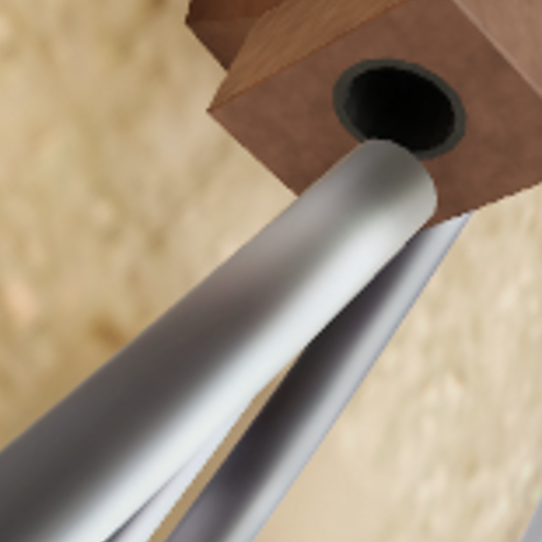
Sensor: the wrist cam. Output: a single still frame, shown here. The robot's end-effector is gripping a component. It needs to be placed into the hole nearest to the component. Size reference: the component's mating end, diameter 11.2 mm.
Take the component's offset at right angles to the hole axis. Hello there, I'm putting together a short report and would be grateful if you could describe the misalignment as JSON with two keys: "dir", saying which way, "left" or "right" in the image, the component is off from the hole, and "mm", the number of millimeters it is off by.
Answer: {"dir": "right", "mm": 2}
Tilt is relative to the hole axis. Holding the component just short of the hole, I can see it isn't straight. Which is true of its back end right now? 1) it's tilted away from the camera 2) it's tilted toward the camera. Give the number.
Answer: 2
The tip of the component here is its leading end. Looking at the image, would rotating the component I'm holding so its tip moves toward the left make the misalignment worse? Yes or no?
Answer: No
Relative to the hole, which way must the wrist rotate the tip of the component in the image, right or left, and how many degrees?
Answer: Left, 19.8 degrees
